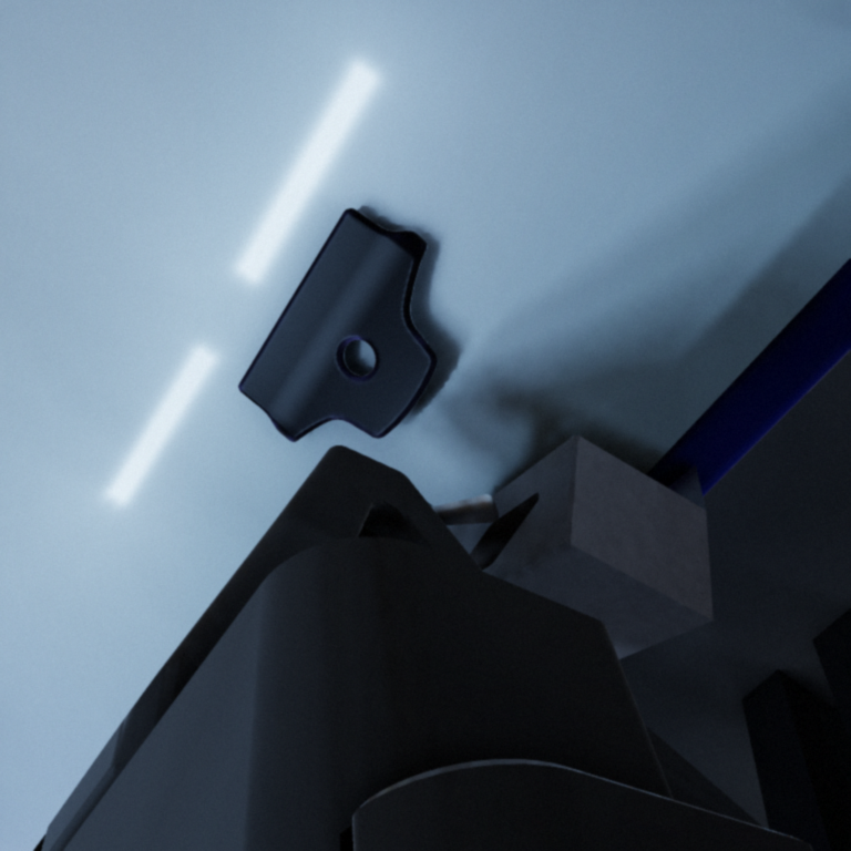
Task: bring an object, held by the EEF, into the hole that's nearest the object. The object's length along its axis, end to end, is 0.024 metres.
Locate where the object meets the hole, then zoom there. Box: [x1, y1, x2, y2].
[340, 430, 580, 670]
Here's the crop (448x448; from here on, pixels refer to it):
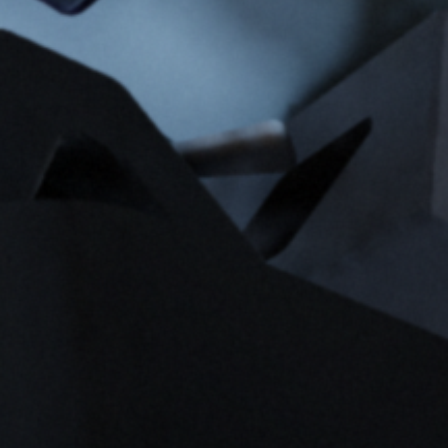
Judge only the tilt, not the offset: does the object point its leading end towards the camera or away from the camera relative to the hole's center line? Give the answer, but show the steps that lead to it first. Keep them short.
If it were straight, the object would be seen about 66° from end-on
It's seen about 68° from end-on
Its tail end leans 68 - 66 = 2° away from the camera, so its leading end points towards the camera
Answer: towards
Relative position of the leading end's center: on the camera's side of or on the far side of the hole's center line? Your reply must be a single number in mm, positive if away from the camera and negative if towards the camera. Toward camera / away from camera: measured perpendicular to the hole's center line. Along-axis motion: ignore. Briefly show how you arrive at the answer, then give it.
Leading end at (234, 225), hole at (283, 211)
Gap along the axis ≈ 0.7 mm
Pushed straight in, it lands at (240, 228)
Its miss has a component of 31.0 px away from the camera
Scale that way ≈ 4.65 px/mm
Offset = 31.0 / 4.65 = 6.7 mm
Answer: 6.7
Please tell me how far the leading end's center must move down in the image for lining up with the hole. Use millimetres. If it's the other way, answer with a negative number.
-3.1
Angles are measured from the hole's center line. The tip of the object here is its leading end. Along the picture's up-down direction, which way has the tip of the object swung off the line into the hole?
Downward
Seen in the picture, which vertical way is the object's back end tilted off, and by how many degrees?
Up, 2°
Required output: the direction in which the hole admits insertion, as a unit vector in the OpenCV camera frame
[0.84, 0.46, 0.29]
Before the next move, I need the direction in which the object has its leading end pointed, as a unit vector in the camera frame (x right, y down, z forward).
[0.83, 0.49, 0.26]
